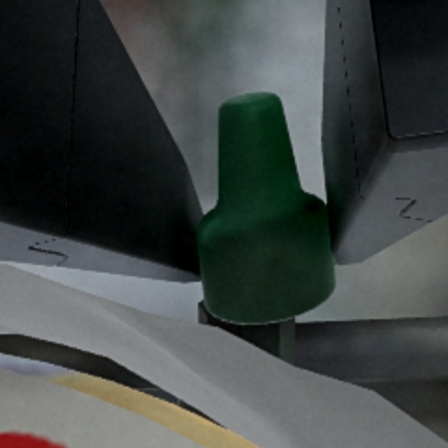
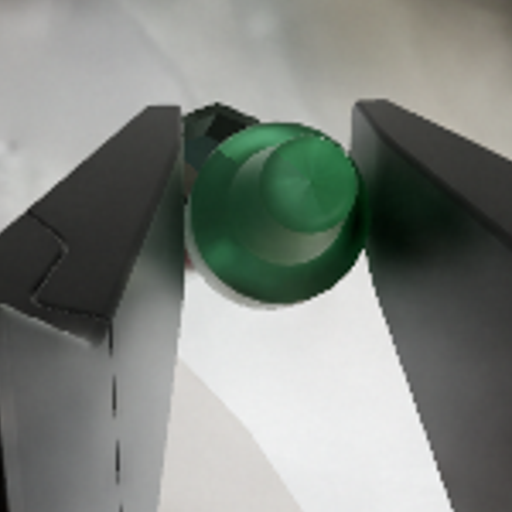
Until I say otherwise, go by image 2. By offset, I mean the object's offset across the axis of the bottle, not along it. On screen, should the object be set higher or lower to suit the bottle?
higher
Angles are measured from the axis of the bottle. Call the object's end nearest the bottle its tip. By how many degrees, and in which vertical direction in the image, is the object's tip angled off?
3° up
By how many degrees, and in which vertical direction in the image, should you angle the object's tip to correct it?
3° down
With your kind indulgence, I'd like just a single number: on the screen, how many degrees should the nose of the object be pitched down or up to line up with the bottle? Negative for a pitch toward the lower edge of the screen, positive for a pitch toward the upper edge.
-3°
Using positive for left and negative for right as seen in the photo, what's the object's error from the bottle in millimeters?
-5 mm
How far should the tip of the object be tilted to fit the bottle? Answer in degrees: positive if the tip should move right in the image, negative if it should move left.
-9°
